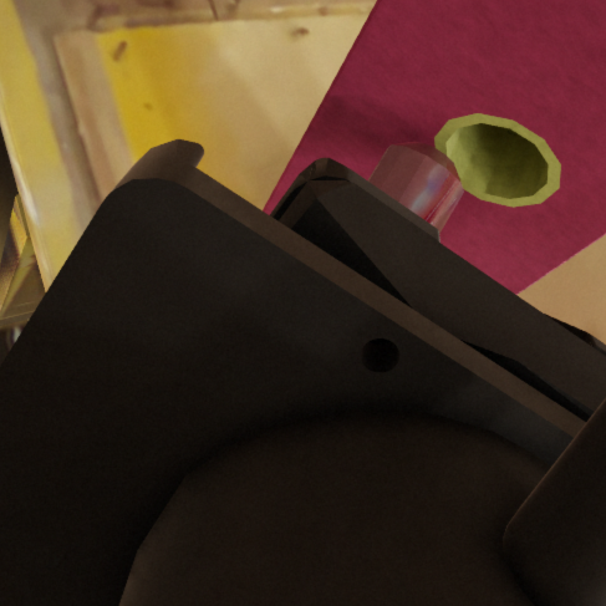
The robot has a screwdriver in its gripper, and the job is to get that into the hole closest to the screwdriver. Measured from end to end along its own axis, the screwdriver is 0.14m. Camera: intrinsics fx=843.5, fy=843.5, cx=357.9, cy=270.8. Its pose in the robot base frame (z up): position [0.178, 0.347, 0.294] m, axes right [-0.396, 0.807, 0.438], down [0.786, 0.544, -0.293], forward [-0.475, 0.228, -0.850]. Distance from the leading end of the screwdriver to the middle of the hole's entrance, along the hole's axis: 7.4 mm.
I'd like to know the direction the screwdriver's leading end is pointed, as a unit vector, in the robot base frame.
[-0.94, -0.02, 0.35]
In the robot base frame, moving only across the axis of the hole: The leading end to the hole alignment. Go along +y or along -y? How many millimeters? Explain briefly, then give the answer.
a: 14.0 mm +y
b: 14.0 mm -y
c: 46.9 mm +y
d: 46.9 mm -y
Move right ≈ 14.1 mm, along [0.00, 0.95, 0.32]
Move to the far side ≈ 1.9 mm, along [0.00, 0.32, -0.95]
y: 14.1 × 0.95 + 1.9 × 0.32 = 14.0 mm
Final answer: a
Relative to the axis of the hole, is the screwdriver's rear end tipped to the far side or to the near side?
Far side
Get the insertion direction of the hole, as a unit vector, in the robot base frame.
[-1.00, 0.00, 0.00]
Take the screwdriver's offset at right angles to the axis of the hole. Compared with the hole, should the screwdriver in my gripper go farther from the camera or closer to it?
It should go farther from the camera.
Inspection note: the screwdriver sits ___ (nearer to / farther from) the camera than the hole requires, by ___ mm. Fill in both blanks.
Nearer to, 1.9 mm
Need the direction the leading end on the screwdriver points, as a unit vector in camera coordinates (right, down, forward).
[0.51, -0.85, 0.15]
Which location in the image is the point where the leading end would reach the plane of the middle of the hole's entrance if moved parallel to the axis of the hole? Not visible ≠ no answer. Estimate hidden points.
(444, 133)
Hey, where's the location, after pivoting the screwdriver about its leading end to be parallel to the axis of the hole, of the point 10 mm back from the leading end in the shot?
(418, 187)
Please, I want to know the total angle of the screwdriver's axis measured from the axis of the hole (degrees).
20 degrees
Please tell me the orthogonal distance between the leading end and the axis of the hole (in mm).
14.3 mm
